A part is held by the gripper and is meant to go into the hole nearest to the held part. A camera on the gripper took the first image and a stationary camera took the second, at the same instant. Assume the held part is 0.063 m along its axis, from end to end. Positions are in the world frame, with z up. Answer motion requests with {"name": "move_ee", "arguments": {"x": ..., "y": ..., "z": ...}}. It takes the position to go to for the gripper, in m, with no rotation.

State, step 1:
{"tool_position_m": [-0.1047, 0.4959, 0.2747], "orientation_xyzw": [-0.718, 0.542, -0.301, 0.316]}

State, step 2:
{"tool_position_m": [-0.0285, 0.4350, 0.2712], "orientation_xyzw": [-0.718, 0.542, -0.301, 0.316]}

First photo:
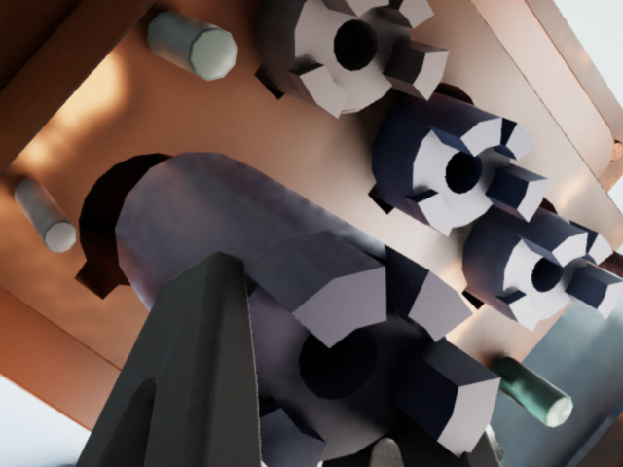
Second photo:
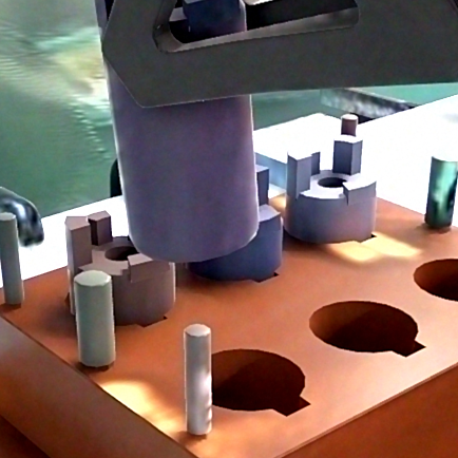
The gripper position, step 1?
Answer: [-0.1047, 0.4959, 0.2747]
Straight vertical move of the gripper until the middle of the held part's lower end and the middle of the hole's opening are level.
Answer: {"name": "move_ee", "arguments": {"x": -0.0285, "y": 0.4350, "z": 0.2309}}
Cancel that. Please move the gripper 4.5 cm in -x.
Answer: {"name": "move_ee", "arguments": {"x": -0.0735, "y": 0.4350, "z": 0.2712}}
